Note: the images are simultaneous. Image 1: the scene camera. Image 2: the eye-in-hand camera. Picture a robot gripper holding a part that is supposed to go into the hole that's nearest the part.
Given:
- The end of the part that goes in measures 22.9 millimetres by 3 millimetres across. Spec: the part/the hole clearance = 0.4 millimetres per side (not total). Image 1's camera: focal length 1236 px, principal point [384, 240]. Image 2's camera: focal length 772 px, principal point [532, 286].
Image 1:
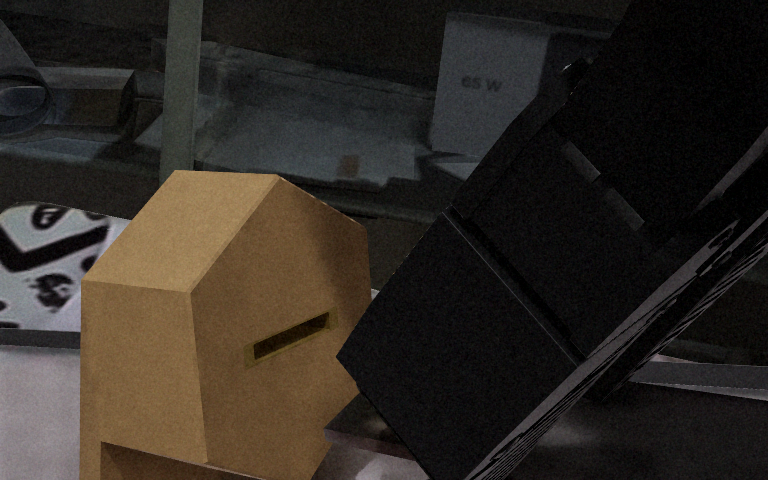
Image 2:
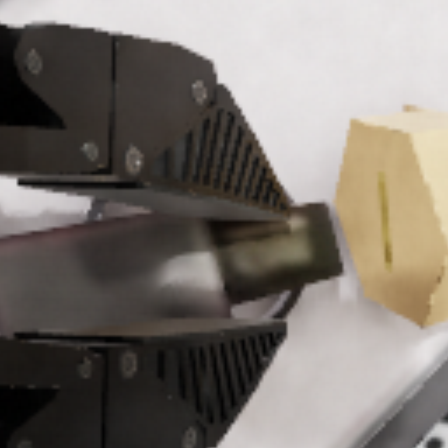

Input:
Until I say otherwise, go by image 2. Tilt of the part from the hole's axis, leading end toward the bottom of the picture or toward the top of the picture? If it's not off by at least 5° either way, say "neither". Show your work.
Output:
Leading end at [336, 237]
50 mm back along its center line: [157, 278]
If it were straight, that would be at [157, 277]
The difference has a component of 1.1 px toward the bottom of the picture
At about 3.96 px/mm, that's 1.1 / 3.96 = 0.3 mm
Its back end leans asin(0.3 / 50) = 0° that way
=> neither

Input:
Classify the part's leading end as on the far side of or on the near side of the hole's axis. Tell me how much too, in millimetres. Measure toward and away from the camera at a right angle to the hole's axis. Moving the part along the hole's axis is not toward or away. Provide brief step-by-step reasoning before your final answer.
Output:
Image 2: leading end at [336, 237], hole at [385, 223]
Image 1: leading end at [351, 404], hole at [293, 336]
Let g be the gap along the axis, d the offset away from image 2's camera, and s the offset downward in image 2
s ≈ 1.0 mm
In image 2 it looks 14.8 mm out along the axis: 0.88 g + 0.47 d = 14.8
In image 1 it looks 11.7 mm across the axis (down is positive): 0.77 d - 0.64 s = 11.7
Solving: g = 8.3 mm, d = 16.0 mm
=> Far side, 16.0 mm

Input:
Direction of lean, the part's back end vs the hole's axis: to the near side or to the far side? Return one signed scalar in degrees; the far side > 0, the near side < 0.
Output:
0

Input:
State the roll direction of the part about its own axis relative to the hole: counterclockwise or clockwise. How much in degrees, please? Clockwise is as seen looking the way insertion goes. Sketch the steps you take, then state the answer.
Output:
Across its leading end, its midline runs from [328, 200] to [343, 274]
Matched to the hole, that would run from [332, 200] to [339, 273]
So it's rolled about 11° counterclockwise
=> Counterclockwise, 11°
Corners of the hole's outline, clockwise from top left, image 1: [253, 344], [328, 311], [330, 329], [255, 363]
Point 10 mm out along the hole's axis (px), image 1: [334, 342]
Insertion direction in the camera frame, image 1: [-0.83, -0.06, 0.56]
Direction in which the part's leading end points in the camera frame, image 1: [-0.83, -0.05, 0.56]
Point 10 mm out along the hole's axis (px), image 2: [353, 230]
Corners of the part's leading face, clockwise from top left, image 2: [326, 200], [331, 200], [345, 274], [340, 274]
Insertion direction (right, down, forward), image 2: [0.76, -0.24, 0.61]
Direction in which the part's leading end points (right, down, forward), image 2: [0.75, -0.25, 0.61]
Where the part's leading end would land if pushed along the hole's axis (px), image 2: [361, 232]
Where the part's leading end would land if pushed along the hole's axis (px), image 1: [317, 399]

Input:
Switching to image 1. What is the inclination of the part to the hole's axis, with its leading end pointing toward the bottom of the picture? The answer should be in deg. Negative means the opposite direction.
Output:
+1

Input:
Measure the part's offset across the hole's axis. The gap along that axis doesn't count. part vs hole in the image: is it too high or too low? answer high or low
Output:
low

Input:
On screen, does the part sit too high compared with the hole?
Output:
No
